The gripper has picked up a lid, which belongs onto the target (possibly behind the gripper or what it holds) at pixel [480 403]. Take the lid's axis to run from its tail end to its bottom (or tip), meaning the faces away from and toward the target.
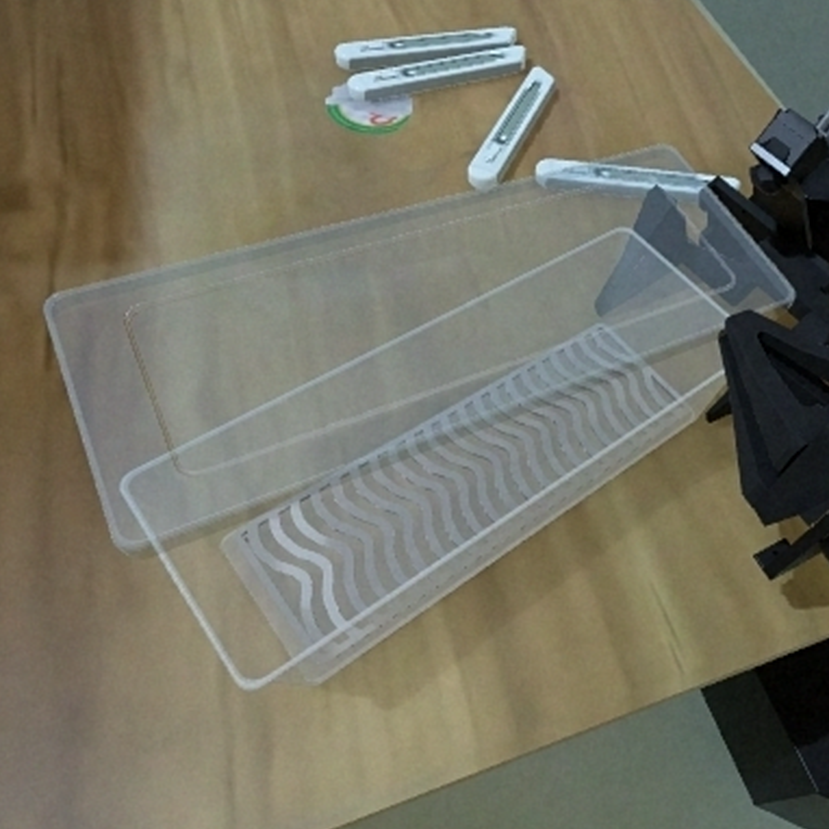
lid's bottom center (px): (462, 310)
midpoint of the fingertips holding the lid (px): (733, 321)
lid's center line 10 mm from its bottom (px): (463, 294)
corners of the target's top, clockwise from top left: (111, 479), (625, 222), (766, 344), (243, 699)
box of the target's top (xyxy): [111, 222, 766, 699]
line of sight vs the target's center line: 36 deg
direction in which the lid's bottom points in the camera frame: [-0.15, 0.46, 0.88]
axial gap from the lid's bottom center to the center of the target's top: 38.2 mm
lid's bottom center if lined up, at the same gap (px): (479, 348)
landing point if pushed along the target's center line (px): (465, 367)
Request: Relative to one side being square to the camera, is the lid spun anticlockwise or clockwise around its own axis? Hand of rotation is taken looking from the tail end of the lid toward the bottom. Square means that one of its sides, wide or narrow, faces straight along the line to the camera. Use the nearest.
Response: anticlockwise
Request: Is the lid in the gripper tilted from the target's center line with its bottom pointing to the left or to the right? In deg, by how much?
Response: 2 deg left
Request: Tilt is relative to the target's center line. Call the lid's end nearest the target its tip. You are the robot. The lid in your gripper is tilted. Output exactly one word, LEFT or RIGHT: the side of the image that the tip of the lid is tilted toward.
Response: LEFT
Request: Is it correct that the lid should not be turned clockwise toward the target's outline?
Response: Yes
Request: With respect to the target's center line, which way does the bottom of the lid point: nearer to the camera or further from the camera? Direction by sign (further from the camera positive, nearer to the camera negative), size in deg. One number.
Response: +2
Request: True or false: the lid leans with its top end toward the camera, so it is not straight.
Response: True
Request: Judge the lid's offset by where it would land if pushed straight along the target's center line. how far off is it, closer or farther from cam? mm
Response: farther, 20.9 mm
